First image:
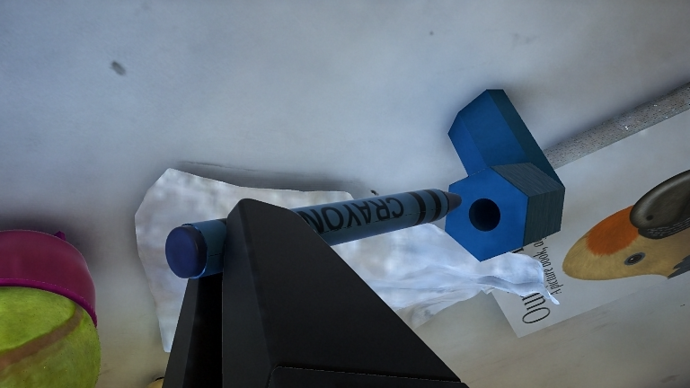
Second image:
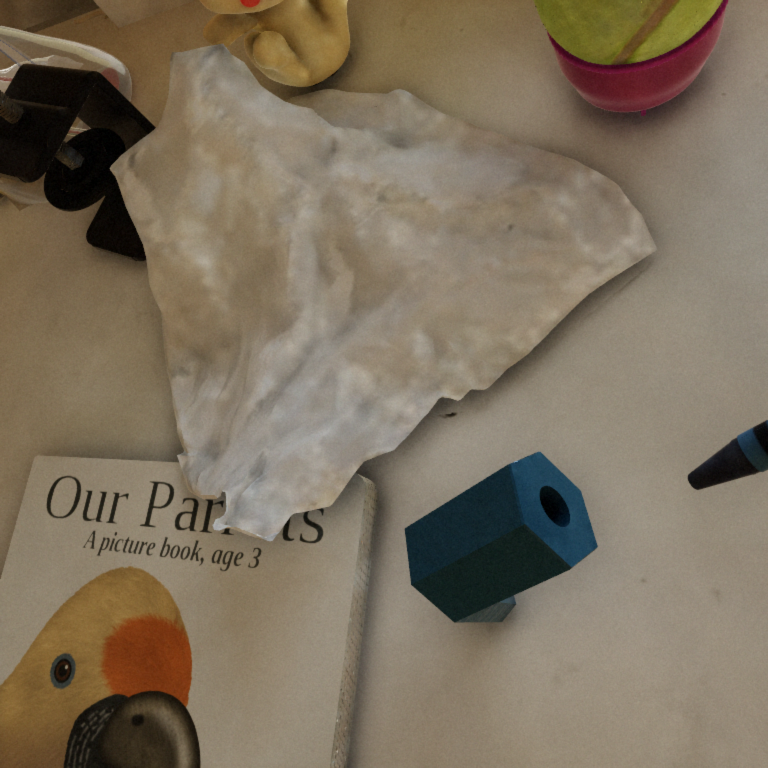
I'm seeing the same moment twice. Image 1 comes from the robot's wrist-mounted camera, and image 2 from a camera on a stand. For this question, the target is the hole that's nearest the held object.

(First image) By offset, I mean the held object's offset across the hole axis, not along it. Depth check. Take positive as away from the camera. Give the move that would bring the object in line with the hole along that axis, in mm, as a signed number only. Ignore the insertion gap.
+6.3

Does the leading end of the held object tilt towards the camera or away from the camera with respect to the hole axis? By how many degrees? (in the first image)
Towards, 0.9°
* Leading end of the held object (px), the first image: [456, 200]
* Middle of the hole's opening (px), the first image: [484, 214]
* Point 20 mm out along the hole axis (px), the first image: [455, 222]
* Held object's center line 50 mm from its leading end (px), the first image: [336, 223]
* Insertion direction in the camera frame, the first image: [0.59, -0.08, 0.80]
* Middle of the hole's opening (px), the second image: [554, 506]
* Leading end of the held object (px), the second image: [691, 482]
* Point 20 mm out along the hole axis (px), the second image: [628, 466]
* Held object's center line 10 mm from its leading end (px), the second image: [738, 459]
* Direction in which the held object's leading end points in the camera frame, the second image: [-0.62, 0.53, 0.58]
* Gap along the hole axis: 29.2 mm
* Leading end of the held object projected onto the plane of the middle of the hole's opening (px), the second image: [576, 539]
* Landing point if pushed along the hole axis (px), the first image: [499, 192]
